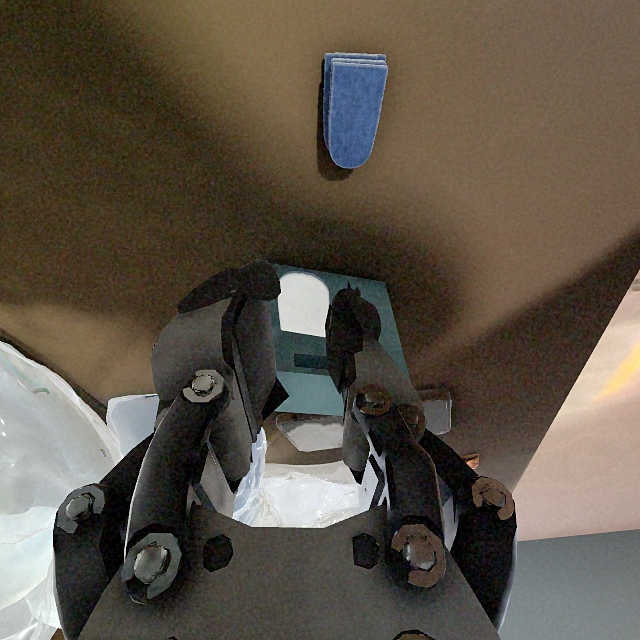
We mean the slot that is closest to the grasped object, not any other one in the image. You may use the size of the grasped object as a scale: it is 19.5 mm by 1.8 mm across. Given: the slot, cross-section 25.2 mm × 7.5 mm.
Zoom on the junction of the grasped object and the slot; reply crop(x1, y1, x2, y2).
crop(150, 220, 370, 440)
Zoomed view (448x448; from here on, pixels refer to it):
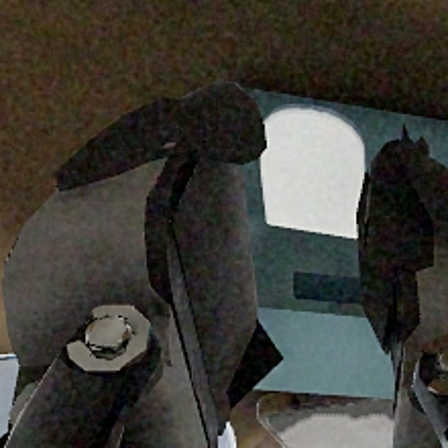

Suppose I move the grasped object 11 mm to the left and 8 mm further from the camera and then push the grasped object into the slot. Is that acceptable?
Not yet. That move goes the wrong way. Tilt the grasped object's back end 10° to the right and 13° further from the camera, pivoting on its leading end. Turn it 12° anticlockwise, as seen from its back end. Move the grasped object 11 mm to the right and 8 mm further from the camera. Then push it straight in.

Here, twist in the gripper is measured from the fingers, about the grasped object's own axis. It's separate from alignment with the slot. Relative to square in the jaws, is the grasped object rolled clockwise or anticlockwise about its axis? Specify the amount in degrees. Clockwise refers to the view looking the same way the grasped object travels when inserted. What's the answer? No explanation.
11° clockwise
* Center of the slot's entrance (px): (346,290)
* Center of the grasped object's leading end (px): (314,228)
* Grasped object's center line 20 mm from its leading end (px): (313,170)
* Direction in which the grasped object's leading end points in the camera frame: [-0.02, 0.54, 0.84]
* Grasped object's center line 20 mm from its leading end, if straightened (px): (339,160)
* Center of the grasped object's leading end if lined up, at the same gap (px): (377,224)
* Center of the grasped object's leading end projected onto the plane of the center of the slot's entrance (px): (290,296)
